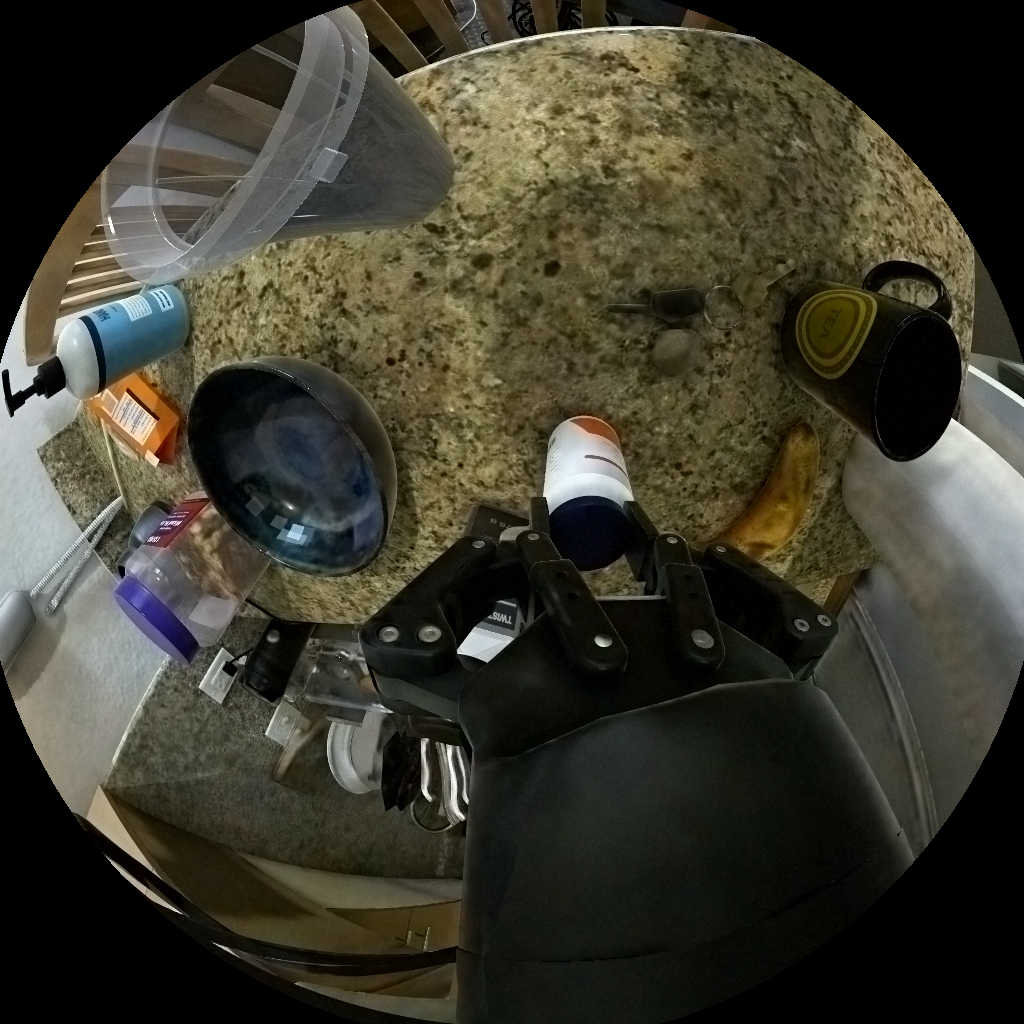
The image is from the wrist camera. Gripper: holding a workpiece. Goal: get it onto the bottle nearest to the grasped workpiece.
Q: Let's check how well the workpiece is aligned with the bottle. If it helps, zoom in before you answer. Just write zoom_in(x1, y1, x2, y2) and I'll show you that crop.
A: zoom_in(510, 410, 710, 610)
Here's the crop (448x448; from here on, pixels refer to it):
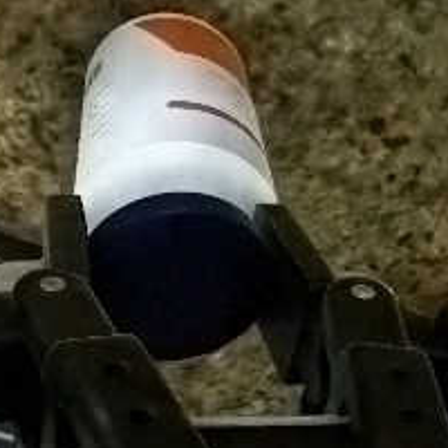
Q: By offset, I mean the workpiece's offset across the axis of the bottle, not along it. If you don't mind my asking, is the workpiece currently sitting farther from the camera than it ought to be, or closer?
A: closer
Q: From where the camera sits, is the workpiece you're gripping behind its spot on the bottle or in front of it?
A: In front
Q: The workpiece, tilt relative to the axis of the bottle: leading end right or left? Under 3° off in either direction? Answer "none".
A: left
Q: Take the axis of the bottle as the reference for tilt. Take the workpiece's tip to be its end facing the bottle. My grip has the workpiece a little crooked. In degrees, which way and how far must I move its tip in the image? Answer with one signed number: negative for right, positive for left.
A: -5°
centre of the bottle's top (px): (180, 307)
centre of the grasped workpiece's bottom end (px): (172, 271)
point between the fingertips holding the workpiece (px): (164, 239)
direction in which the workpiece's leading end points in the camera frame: [0.03, -0.59, 0.80]
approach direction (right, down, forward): [0.13, -0.61, 0.78]
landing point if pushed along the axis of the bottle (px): (171, 260)
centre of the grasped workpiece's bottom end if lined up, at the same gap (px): (180, 319)
